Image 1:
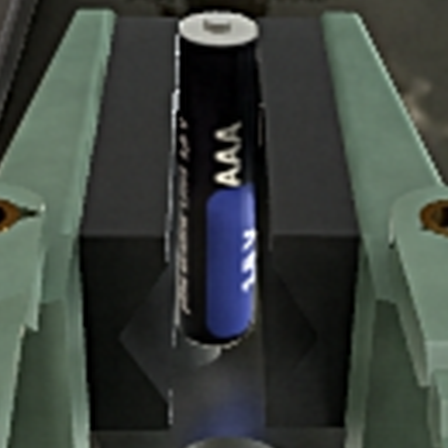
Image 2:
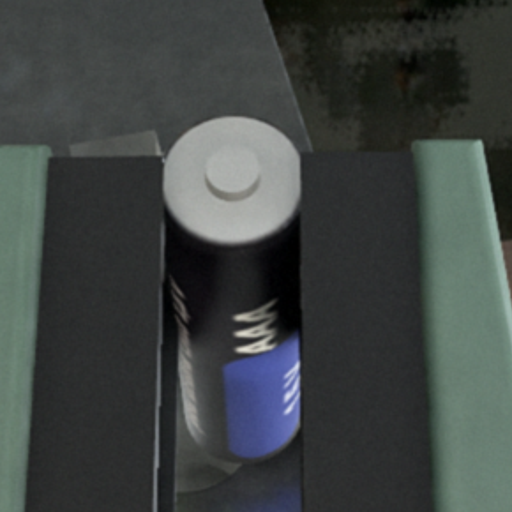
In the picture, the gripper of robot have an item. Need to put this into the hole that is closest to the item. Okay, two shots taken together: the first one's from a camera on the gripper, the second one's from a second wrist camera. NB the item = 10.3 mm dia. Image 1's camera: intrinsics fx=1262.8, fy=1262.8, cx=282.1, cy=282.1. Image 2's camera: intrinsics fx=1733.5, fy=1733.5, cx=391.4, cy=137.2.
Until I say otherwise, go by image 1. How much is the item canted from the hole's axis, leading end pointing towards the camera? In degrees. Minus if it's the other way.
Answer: -10
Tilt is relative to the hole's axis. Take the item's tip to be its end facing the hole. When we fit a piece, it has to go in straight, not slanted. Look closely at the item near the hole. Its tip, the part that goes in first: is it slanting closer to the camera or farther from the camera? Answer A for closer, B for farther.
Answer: B
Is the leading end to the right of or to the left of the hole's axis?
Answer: right
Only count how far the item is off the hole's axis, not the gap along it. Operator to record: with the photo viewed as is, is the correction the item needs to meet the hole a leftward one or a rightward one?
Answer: Leftward
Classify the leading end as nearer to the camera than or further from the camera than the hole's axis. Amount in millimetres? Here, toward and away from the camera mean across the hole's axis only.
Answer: 0 mm
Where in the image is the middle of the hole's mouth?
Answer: (175, 347)
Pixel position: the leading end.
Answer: (215, 328)
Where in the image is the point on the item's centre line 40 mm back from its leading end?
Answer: (218, 53)
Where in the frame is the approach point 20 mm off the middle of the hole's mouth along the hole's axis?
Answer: (178, 210)
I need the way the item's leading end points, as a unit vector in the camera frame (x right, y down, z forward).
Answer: [-0.04, 0.83, 0.56]
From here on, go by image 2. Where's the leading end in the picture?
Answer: (244, 411)
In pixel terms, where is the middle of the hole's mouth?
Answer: (184, 429)
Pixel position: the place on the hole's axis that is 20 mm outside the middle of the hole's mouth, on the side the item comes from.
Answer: (178, 302)
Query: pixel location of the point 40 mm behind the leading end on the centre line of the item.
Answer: (234, 199)
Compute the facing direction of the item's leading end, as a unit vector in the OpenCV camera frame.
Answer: [-0.06, 0.49, 0.87]
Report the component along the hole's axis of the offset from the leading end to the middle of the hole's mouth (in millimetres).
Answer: 3 mm
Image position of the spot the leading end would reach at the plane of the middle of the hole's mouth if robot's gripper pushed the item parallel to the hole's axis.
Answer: (244, 428)
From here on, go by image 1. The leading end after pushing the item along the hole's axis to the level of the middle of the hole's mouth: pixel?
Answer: (214, 348)
